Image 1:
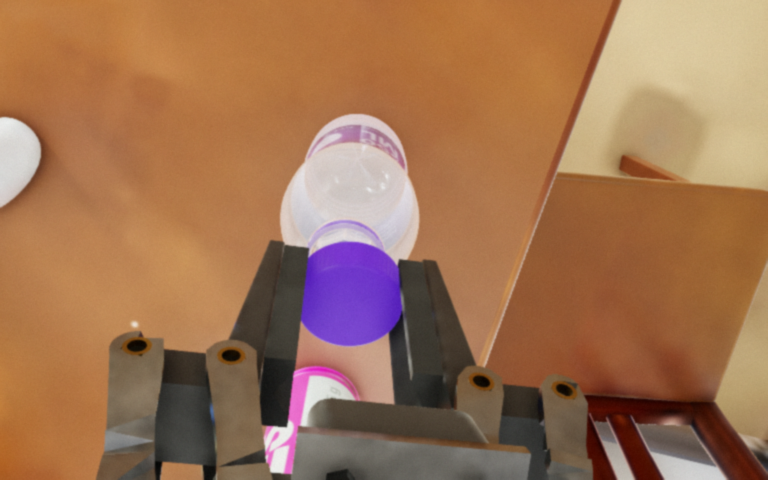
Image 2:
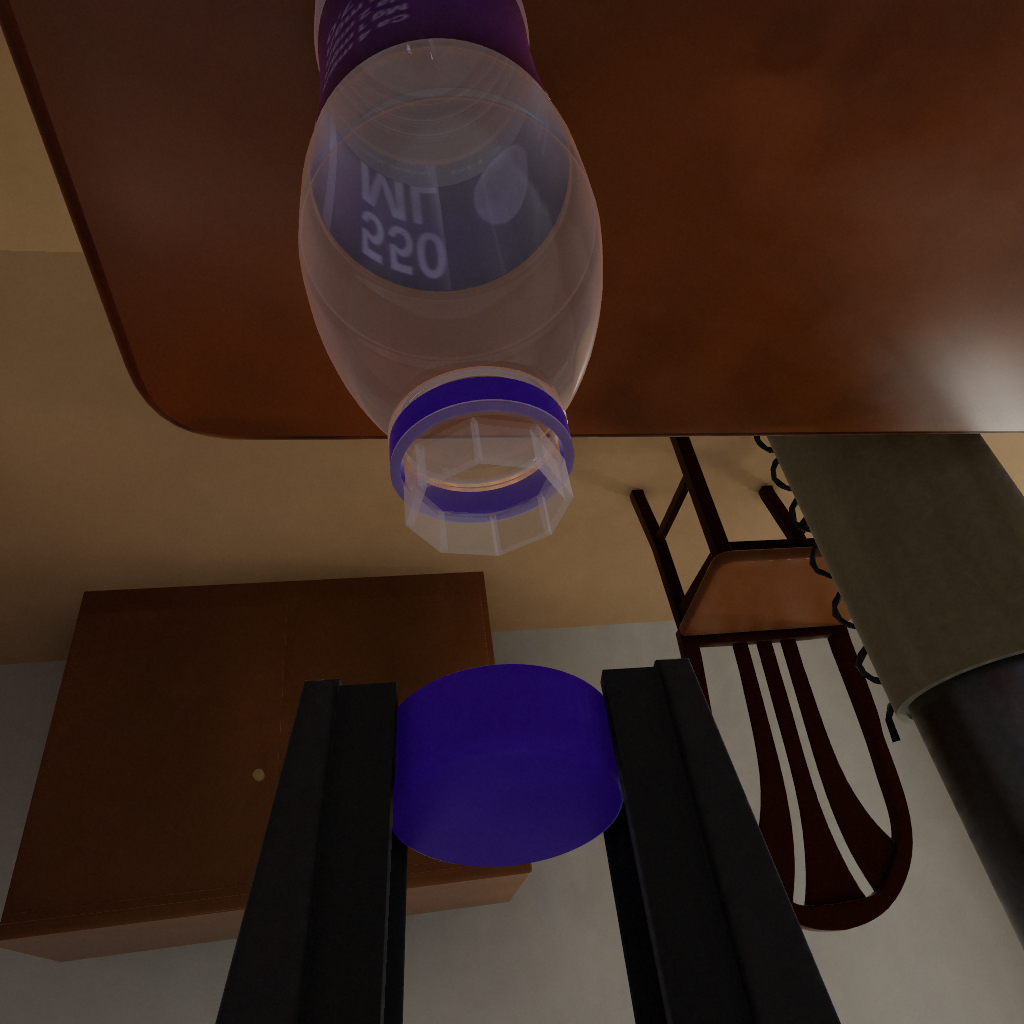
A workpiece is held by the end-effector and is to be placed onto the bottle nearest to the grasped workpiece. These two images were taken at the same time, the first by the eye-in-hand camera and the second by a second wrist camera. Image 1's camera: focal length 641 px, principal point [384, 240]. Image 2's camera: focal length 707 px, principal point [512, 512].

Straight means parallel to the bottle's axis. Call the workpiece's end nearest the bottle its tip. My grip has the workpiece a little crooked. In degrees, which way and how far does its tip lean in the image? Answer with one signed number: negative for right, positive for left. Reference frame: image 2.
-2.2°
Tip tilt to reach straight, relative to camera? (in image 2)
15.0° toward the camera.
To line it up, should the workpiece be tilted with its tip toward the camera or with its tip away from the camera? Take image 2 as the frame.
Tilt it 15.0° with its tip toward the camera.
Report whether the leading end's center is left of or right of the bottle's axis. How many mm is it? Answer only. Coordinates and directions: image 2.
2.8 mm left
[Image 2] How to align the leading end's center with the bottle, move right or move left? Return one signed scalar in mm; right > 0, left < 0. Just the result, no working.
2.8
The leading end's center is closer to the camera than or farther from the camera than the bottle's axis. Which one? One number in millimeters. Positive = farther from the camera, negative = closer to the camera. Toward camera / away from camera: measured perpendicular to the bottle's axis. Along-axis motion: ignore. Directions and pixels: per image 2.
8.5
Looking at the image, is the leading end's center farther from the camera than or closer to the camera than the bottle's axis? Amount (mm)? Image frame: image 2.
8.5 mm farther
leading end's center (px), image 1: [349, 284]
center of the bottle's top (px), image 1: [343, 271]
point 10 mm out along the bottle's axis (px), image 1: [342, 281]
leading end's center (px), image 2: [501, 735]
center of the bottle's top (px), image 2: [489, 511]
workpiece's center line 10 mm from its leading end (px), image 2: [506, 801]
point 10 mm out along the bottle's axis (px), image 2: [497, 563]
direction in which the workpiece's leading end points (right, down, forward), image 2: [-0.08, -0.63, 0.77]
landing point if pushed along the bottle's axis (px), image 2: [476, 542]
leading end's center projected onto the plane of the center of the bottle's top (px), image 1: [353, 250]
